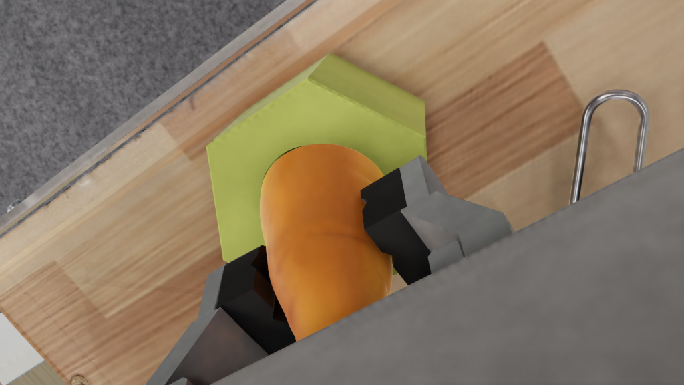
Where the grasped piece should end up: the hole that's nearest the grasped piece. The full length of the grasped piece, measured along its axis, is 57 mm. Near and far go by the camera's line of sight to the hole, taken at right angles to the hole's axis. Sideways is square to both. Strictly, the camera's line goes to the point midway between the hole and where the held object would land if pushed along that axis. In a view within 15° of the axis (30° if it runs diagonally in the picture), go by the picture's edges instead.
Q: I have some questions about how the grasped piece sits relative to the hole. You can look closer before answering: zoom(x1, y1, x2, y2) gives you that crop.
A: zoom(170, 55, 500, 385)
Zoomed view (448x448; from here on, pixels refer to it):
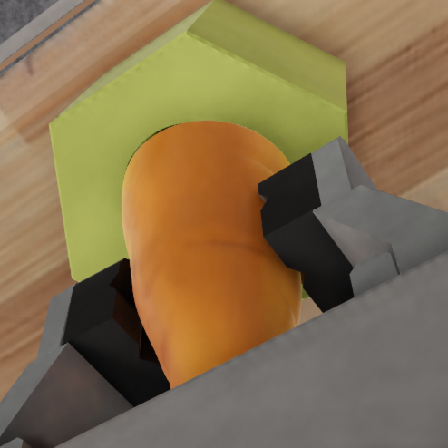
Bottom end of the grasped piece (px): x=210, y=195
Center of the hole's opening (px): x=201, y=200
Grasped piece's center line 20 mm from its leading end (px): x=211, y=263
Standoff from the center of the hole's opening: 14.1 mm
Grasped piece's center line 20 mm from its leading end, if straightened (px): x=192, y=240
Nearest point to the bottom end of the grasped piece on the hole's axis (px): x=190, y=228
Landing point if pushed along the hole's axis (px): x=219, y=169

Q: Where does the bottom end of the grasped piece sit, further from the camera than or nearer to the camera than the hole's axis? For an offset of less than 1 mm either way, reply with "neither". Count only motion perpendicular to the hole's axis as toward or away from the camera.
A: Nearer

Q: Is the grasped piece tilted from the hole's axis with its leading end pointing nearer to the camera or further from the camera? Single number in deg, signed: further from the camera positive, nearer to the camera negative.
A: -8.8

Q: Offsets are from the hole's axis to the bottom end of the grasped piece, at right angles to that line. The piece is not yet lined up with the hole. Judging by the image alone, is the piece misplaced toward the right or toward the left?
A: Toward the right

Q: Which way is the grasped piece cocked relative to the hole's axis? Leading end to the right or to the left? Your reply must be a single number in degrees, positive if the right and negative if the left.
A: -12.1

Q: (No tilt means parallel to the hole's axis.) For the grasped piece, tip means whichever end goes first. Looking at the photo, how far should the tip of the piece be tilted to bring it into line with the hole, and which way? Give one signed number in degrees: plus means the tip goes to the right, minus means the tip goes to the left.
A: 12.1°
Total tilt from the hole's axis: 15.0 degrees
